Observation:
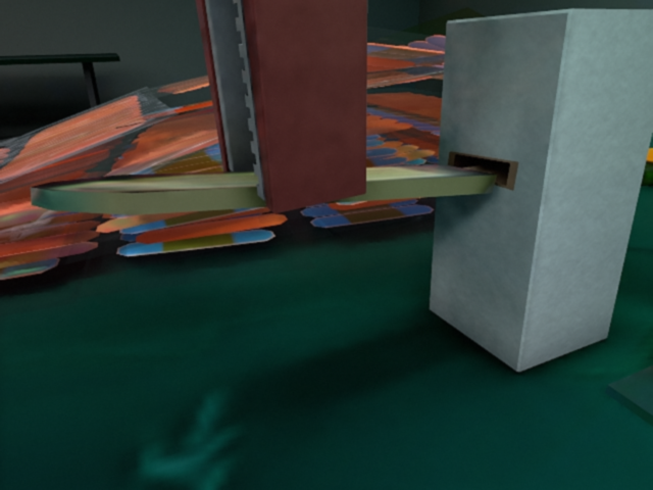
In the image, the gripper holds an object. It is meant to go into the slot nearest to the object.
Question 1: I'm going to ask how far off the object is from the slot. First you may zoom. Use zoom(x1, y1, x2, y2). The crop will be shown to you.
zoom(360, 70, 550, 260)
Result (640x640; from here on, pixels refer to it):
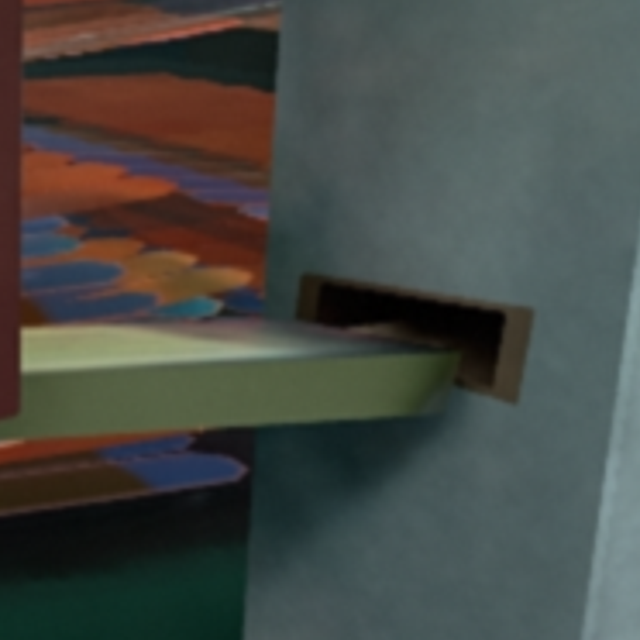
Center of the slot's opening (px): [402, 324]
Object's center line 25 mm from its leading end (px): [89, 369]
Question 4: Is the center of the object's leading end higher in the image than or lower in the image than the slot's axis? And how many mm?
Lower, 2 mm
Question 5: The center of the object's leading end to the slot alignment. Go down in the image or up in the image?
Up
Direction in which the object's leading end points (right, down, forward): [0.90, -0.09, 0.43]
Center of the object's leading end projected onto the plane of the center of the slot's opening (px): [384, 354]
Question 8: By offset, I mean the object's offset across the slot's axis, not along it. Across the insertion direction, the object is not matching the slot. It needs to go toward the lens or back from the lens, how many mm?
Toward the lens, 2 mm.
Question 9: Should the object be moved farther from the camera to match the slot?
No
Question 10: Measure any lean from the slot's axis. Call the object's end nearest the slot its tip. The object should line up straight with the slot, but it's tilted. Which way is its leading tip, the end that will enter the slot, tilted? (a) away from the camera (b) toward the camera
a
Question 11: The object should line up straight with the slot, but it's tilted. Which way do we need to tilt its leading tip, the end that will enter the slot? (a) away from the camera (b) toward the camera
b
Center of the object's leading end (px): [368, 357]
